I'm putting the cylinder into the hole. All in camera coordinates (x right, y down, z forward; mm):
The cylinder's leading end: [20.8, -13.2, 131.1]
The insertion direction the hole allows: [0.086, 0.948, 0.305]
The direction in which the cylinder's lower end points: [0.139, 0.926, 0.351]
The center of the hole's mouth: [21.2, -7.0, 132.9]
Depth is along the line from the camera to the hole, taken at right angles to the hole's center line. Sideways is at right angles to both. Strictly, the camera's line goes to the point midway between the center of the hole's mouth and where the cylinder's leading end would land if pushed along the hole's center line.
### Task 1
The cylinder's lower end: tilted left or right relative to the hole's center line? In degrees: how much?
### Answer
3 deg right
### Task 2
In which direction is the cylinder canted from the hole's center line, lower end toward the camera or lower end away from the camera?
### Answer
Away
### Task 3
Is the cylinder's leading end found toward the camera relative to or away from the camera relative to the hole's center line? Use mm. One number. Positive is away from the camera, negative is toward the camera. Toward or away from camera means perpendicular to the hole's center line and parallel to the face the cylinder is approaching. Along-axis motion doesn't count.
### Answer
+0.2
